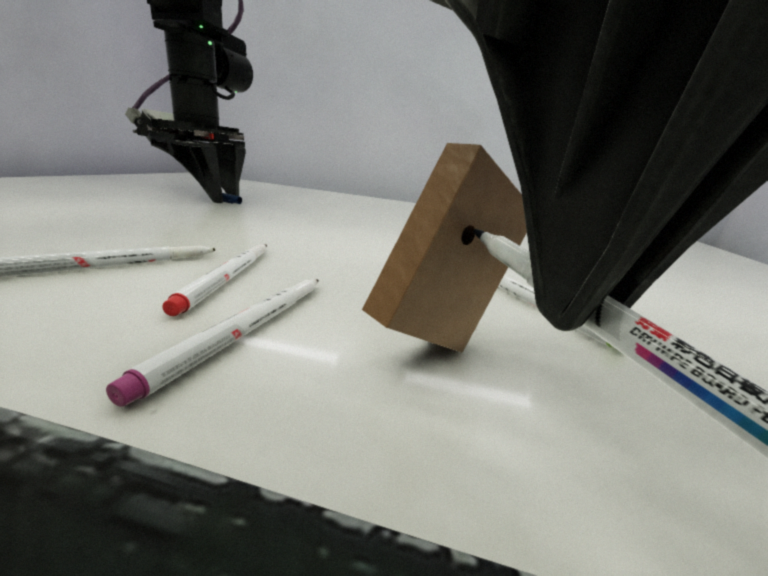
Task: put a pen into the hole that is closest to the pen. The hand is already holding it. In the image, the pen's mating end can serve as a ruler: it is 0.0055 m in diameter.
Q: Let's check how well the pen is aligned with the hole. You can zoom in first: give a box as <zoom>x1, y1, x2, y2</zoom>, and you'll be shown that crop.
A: <zoom>430, 190, 530, 290</zoom>
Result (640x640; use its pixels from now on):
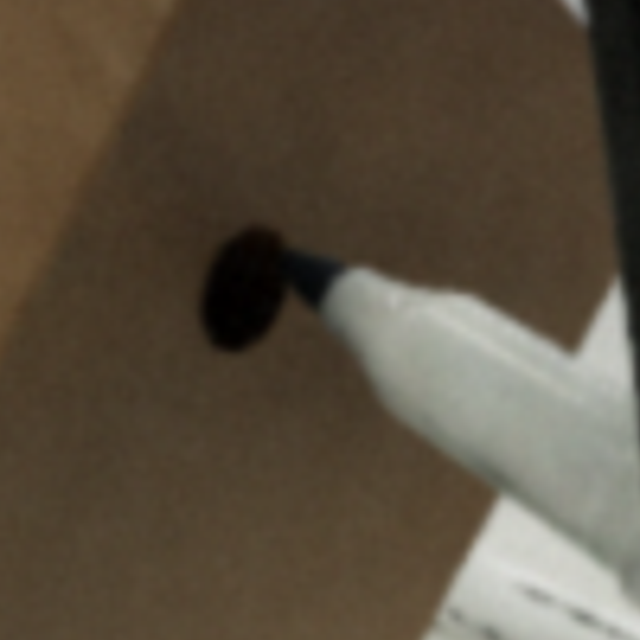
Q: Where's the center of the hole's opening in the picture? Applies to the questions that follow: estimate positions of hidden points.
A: (246, 289)
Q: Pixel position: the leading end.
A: (282, 256)
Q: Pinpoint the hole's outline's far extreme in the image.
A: (284, 300)
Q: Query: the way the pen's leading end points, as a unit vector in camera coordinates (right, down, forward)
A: [-0.40, -0.52, 0.75]
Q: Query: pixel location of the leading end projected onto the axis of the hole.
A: (259, 293)
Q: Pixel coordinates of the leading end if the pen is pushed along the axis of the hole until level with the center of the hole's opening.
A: (269, 252)
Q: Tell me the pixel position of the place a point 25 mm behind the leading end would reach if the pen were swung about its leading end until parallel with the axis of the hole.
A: (630, 357)
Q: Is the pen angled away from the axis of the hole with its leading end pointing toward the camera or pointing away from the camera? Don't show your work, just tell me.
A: Away
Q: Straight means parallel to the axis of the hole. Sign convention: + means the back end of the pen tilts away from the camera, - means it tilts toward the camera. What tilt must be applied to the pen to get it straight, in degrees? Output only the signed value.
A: +8
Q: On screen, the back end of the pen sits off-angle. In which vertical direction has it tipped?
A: Down
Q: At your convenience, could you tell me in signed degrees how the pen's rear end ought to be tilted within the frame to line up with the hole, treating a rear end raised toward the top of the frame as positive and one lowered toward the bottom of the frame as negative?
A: +12°
